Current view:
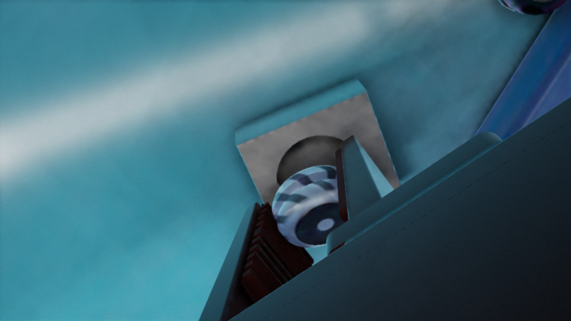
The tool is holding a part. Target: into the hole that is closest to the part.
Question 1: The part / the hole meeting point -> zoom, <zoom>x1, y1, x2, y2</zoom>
<zoom>210, 90, 400, 280</zoom>
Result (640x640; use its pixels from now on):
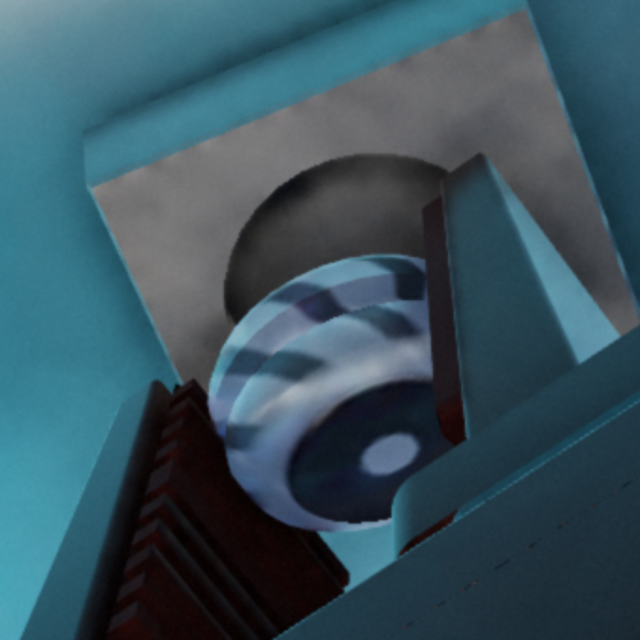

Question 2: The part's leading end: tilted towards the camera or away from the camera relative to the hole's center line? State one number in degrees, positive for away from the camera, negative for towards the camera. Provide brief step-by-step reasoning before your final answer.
If it were straight, the part would be seen about 25° from end-on
It's seen about 50° from end-on
Its back end leans 50 - 25 = 25° away from the camera, so its leading end points towards the camera
=> -25

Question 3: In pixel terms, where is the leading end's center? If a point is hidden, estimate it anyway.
[339, 339]

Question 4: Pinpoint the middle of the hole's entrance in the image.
[369, 290]

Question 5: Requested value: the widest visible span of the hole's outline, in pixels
291 px

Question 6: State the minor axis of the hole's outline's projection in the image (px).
263 px

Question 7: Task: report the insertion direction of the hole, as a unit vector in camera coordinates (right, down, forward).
[-0.09, -0.36, 0.93]

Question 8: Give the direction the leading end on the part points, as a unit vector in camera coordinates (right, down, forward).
[-0.28, -0.67, 0.69]

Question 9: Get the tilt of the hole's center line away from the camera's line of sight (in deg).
24°

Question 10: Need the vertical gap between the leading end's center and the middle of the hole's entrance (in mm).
8.4 mm

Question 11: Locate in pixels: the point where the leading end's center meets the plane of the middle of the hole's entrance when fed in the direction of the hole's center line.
[325, 296]

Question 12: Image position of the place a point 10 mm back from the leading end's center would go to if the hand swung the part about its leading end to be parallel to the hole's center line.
[357, 395]

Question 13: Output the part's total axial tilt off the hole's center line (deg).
25°
